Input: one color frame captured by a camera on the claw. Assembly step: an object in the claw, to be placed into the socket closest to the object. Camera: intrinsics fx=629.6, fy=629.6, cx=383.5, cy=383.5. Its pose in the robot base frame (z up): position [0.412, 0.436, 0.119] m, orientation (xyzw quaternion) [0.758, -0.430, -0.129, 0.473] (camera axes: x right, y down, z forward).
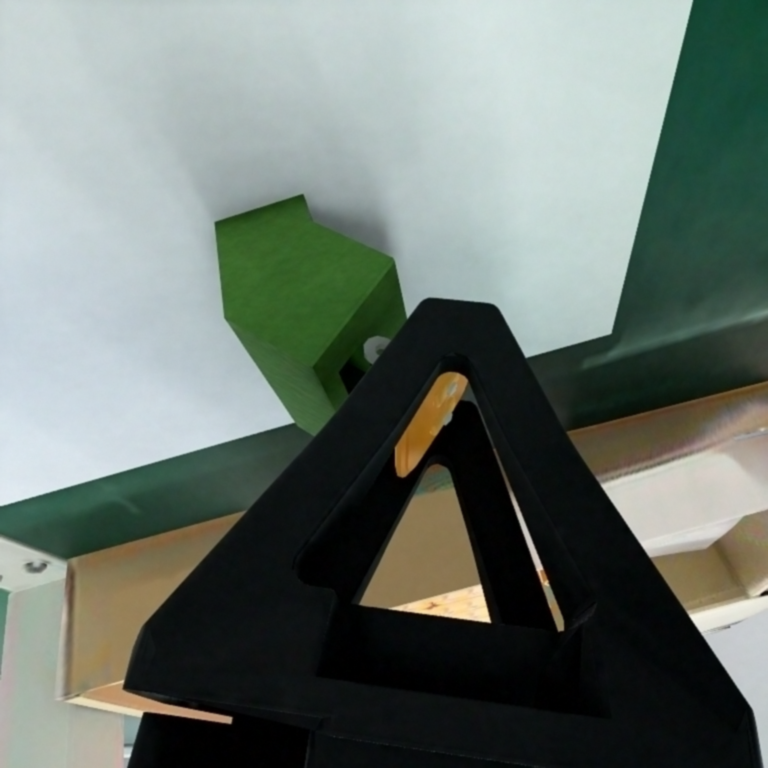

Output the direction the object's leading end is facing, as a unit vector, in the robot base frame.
[-0.44, 0.55, -0.71]
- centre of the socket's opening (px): [357, 375]
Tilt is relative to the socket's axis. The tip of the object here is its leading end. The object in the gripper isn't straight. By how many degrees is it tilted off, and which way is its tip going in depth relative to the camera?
4°, tip toward the camera
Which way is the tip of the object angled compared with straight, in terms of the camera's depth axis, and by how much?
Toward the camera, 4°
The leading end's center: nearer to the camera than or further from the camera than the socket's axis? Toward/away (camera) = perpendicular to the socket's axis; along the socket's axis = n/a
nearer
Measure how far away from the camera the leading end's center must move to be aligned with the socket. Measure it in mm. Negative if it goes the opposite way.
9.9
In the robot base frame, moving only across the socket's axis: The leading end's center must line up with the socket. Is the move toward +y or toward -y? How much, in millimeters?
-y, 7.6 mm
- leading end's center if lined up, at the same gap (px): [374, 384]
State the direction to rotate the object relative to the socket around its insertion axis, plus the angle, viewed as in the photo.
counterclockwise, 8°
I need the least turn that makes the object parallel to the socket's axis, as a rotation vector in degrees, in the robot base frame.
[-4, 1, 3]
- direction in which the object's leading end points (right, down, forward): [-0.84, -0.45, 0.30]
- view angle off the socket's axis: 66 degrees
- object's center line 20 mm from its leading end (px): [448, 403]
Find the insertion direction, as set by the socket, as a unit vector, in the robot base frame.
[-0.47, 0.49, -0.73]
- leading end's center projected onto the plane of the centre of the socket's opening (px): [349, 351]
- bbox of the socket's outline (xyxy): [338, 341, 374, 405]
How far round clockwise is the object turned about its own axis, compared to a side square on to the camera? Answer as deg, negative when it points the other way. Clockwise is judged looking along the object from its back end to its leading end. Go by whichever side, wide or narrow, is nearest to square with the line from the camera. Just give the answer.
28
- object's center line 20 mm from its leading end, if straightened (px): [446, 403]
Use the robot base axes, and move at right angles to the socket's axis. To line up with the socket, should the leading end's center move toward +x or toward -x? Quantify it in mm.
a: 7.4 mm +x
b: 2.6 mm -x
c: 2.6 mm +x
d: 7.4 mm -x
d
